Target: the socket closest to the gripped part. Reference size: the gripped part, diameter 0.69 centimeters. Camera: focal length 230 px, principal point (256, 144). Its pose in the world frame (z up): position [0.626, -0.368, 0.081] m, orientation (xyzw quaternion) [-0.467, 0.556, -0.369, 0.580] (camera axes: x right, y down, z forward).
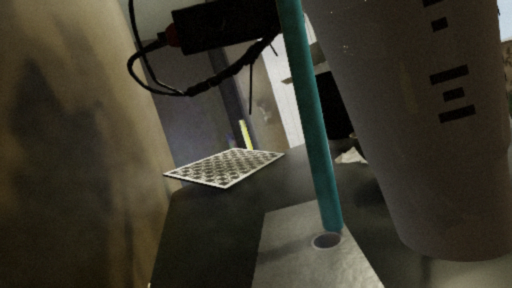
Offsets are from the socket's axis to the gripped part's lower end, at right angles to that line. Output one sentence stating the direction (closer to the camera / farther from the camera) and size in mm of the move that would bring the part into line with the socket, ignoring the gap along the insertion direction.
Move it 5 mm closer to the camera.

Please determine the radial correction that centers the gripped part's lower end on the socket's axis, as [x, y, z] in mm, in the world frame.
[-4.4, 3.5, 0.0]

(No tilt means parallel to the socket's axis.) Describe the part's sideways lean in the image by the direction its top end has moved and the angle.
Right, 5°

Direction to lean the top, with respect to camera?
Away from the camera.

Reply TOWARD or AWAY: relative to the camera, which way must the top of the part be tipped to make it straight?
AWAY

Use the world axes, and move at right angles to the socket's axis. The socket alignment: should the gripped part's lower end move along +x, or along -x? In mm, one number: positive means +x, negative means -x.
-4

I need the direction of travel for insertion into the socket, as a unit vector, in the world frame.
[0.00, 0.00, -1.00]
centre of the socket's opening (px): (326, 240)
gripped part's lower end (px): (333, 227)
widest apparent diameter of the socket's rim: 27 px
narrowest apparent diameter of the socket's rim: 14 px
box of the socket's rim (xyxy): [313, 233, 340, 248]
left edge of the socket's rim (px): (313, 243)
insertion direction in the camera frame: [0.30, 0.95, 0.06]
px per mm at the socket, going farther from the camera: 1.7
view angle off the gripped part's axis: 60 deg
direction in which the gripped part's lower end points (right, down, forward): [0.23, 0.96, 0.14]
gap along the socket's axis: 1 mm
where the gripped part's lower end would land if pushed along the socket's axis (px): (334, 231)
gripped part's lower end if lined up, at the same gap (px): (325, 236)
